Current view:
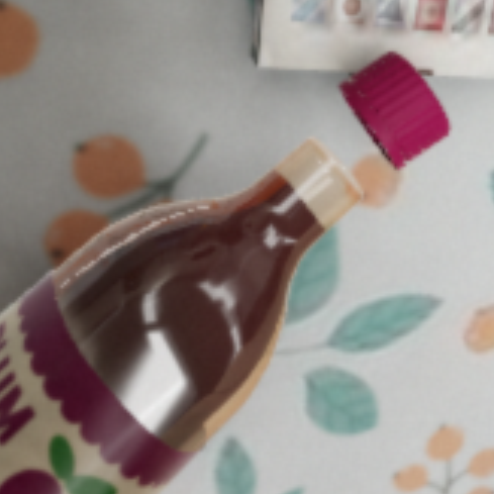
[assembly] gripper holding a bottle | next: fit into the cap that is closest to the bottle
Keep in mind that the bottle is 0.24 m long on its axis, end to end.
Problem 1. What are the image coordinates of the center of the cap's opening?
(367, 127)
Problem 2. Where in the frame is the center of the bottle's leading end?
(336, 166)
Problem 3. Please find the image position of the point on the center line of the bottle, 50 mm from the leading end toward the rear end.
(212, 281)
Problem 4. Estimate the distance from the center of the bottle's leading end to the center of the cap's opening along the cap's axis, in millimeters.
14.7 mm
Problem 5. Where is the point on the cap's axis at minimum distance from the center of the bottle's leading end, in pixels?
(327, 156)
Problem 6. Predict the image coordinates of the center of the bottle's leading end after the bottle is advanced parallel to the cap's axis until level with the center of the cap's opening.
(373, 139)
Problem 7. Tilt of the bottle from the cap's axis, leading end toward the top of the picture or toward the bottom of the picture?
up
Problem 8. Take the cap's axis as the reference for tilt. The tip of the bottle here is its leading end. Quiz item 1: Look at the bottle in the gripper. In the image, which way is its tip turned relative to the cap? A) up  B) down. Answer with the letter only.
A
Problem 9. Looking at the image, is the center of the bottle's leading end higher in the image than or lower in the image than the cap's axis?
lower
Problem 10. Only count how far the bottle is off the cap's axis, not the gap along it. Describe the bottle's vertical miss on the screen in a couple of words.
Too far down
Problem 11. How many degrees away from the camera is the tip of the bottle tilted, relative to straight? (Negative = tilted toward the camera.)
13°
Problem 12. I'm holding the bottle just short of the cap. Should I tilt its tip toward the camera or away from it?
Toward the camera.
